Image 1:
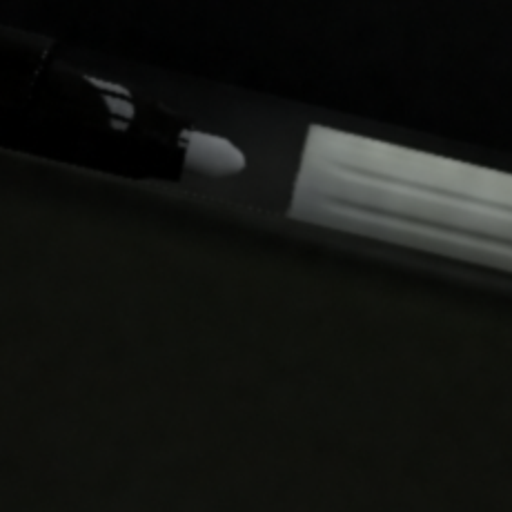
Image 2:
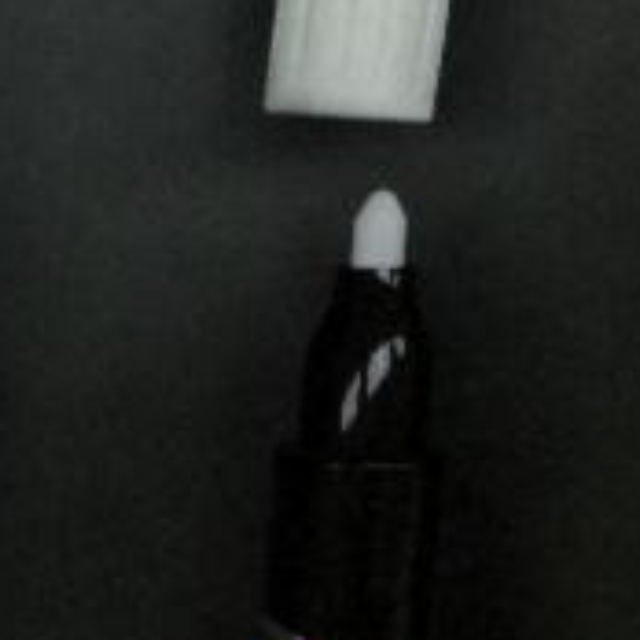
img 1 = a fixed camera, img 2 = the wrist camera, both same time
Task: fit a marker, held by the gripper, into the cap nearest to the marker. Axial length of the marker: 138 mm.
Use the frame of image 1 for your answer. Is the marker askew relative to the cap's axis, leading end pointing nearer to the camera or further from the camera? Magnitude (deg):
4° further
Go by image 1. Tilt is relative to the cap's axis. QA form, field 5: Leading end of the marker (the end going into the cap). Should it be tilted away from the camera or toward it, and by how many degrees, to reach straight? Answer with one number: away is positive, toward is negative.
-4°
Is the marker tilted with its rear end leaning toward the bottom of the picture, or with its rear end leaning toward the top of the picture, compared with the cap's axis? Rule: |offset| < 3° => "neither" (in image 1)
neither
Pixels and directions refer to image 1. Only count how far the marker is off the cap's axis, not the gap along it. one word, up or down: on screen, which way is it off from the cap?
up
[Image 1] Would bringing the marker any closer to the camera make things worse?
Yes
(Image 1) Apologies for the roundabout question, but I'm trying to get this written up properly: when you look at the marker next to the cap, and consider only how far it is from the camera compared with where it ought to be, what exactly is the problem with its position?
It's too close to the camera
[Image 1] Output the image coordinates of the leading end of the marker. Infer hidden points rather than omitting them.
(245, 165)
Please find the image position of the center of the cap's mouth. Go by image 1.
(293, 186)
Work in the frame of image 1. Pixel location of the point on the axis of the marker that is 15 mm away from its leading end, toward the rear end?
(100, 128)
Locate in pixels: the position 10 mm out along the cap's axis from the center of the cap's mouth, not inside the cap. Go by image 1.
(200, 163)
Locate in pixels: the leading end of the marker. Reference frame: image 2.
(383, 188)
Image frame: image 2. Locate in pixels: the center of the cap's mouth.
(346, 116)
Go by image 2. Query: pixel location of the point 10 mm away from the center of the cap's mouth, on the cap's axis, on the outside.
(328, 243)
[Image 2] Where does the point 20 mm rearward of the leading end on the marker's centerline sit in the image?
(362, 434)
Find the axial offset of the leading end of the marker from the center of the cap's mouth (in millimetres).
5.2
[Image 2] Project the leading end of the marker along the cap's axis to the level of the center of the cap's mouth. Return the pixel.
(393, 120)
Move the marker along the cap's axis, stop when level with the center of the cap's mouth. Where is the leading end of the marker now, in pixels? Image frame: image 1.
(295, 177)
